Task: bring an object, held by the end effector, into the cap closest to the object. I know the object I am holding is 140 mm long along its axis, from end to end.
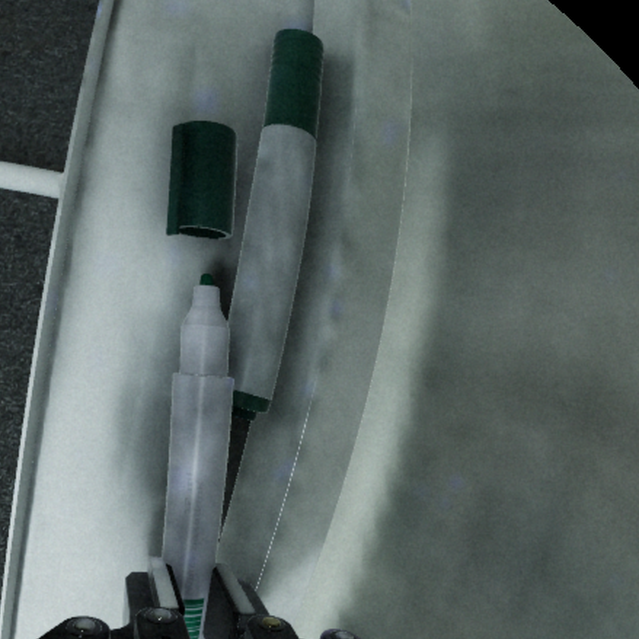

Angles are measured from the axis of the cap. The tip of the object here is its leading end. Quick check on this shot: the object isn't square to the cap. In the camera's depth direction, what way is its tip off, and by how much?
Away from the camera, 4°
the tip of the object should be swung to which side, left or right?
right
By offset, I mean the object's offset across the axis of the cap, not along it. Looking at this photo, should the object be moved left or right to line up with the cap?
It should be moved left.
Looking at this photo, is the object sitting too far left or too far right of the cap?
It's sitting too far right.
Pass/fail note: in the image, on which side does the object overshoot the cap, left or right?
Right
